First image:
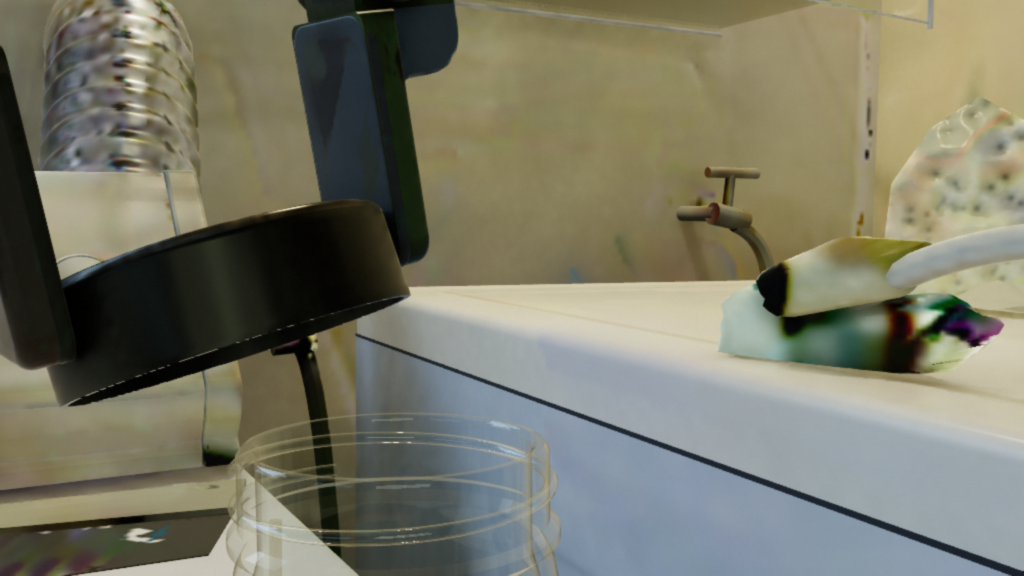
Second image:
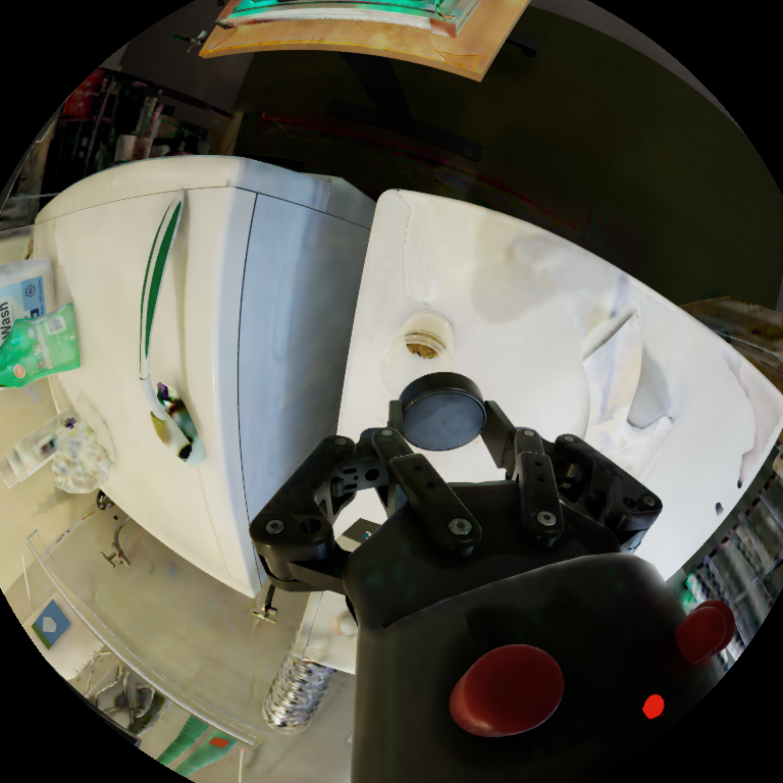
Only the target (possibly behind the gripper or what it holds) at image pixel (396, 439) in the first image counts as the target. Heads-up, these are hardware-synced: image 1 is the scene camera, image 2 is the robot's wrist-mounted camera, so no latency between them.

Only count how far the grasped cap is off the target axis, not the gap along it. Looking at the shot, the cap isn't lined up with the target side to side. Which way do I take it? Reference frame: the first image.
Right
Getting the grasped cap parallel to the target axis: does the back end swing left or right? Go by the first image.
right
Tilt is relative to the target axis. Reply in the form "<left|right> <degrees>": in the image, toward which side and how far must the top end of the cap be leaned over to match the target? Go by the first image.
right 18
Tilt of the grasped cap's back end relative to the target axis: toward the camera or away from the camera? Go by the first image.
away
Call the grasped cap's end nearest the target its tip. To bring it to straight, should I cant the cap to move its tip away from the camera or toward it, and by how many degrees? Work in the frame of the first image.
Tip away from the camera, 9°
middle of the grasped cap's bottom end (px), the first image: [244, 351]
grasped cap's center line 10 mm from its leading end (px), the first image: [222, 285]
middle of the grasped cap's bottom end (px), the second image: [440, 406]
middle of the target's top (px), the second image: [414, 374]
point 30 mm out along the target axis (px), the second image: [406, 394]
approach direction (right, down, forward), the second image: [0.21, -0.39, 0.90]
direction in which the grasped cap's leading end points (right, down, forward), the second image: [0.01, -0.65, 0.76]
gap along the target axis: 12.7 mm
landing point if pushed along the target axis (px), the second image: [441, 397]
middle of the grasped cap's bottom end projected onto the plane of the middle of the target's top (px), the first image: [244, 438]
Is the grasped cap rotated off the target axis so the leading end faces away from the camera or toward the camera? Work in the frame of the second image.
toward
